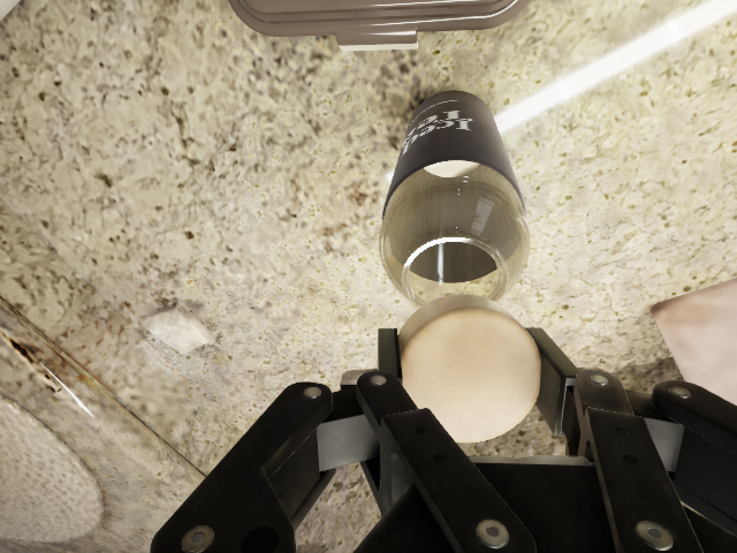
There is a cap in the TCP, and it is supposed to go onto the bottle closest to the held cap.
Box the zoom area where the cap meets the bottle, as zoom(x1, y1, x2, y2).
zoom(320, 160, 640, 480)
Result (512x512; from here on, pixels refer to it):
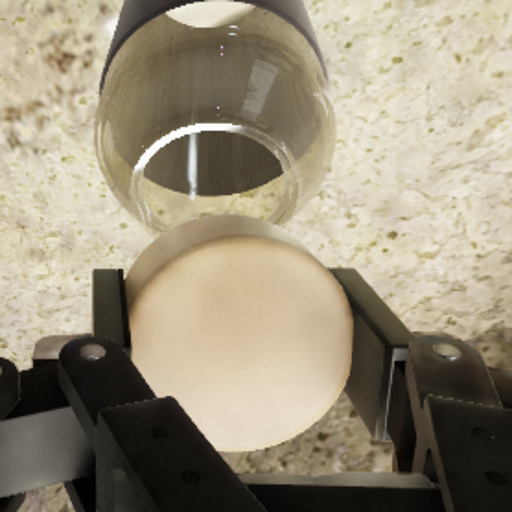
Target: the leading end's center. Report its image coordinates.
(221, 311)
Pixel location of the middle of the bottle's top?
(211, 195)
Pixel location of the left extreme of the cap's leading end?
(117, 317)
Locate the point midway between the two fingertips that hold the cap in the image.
(217, 301)
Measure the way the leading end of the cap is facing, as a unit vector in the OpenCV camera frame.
[0.02, -0.22, 0.97]
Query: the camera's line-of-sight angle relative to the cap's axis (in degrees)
25°
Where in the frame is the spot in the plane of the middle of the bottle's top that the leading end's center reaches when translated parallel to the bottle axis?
(219, 261)
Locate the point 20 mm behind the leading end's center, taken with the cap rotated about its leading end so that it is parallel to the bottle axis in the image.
(222, 375)
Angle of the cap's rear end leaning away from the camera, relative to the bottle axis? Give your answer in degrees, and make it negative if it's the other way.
-19
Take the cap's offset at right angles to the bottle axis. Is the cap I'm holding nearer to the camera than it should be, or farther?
It's farther than it should be.
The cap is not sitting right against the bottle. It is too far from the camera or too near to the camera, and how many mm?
Too far from the camera, by 20.8 mm.
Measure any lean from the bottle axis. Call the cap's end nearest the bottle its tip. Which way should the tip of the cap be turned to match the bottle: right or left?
Right
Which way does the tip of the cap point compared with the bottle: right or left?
Left
